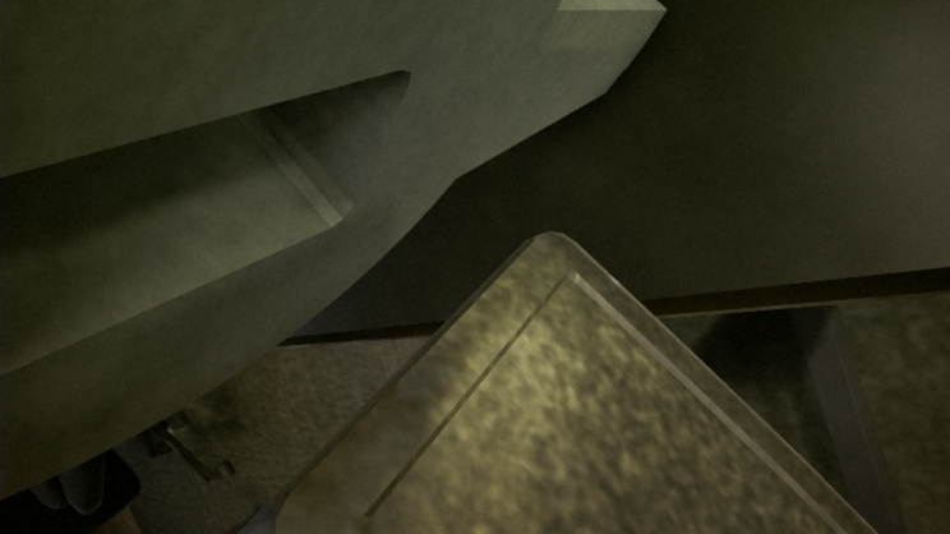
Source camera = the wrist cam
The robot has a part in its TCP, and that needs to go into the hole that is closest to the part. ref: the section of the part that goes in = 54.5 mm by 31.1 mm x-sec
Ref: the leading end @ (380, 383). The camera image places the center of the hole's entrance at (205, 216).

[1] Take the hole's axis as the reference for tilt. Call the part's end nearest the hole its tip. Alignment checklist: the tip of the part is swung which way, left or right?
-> left
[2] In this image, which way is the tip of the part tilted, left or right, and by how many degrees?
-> Left, 5 degrees
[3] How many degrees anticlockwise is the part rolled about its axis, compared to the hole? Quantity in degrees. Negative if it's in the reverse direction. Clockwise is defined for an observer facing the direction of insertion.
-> -2
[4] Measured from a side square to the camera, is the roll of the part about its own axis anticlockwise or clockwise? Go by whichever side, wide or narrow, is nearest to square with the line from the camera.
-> clockwise
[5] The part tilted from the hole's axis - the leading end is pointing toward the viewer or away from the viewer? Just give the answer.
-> toward
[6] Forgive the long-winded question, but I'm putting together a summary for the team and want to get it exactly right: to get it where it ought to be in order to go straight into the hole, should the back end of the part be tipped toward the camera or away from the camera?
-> Toward
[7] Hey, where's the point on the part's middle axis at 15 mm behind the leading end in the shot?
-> (473, 479)
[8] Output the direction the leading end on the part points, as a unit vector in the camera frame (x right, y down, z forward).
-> [-0.70, -0.71, 0.04]
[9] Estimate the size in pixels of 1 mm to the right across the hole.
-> 8.7
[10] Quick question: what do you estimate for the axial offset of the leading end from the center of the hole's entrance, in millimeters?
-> 29.0 mm
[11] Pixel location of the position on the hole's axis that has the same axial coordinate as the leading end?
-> (356, 403)
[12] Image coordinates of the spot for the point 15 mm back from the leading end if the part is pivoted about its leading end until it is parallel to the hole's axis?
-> (466, 488)
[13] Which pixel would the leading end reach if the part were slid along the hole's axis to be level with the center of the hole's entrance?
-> (229, 199)
